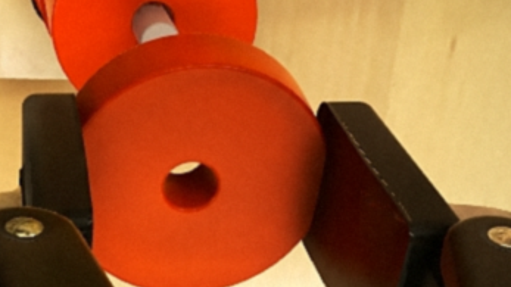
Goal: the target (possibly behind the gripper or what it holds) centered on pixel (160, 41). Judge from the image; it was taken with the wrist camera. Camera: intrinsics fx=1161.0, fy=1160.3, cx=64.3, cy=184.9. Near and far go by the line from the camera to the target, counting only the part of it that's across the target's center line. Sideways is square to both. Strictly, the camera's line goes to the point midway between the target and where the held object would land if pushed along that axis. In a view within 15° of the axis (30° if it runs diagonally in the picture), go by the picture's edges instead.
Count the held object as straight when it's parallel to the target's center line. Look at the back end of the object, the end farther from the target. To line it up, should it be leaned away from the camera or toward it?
Toward it
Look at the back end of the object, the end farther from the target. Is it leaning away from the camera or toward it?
Away
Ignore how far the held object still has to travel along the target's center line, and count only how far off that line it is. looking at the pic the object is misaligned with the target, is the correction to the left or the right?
to the right
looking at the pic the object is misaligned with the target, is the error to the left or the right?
to the left
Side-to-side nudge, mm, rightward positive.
4 mm
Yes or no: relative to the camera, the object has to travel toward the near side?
Yes
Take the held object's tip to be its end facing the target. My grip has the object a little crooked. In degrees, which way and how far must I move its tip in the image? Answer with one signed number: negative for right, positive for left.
5°
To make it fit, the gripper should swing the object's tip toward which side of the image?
Left
